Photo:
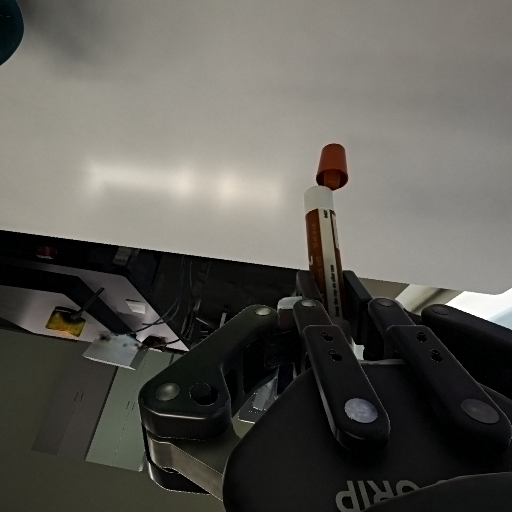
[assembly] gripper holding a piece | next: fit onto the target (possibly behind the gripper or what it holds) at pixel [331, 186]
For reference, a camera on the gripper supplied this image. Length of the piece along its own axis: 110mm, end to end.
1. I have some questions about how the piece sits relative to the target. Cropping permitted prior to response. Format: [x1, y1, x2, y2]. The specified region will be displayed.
[260, 160, 360, 260]
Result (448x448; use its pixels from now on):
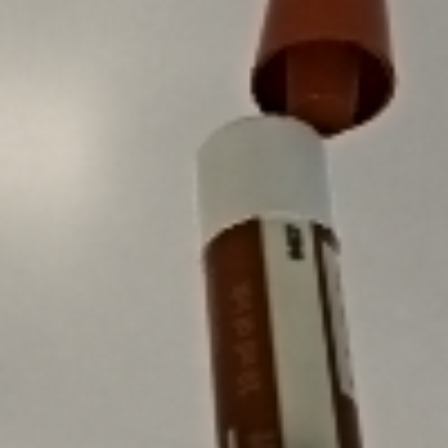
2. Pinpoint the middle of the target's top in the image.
(320, 118)
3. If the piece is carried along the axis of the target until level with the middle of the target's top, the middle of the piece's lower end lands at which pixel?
(260, 140)
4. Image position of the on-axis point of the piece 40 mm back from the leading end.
(284, 412)
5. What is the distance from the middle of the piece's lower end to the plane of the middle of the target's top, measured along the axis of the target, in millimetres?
3 mm
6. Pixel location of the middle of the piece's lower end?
(258, 156)
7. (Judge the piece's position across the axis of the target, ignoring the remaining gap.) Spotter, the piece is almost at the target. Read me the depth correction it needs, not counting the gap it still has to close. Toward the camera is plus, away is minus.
+5 mm
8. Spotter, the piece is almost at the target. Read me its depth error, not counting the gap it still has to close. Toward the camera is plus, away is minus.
-5 mm
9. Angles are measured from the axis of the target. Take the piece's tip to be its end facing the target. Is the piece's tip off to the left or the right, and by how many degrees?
The left, 8°
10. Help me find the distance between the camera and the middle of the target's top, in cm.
19.7 cm
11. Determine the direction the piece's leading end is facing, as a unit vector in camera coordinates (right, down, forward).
[0.02, -0.87, 0.50]
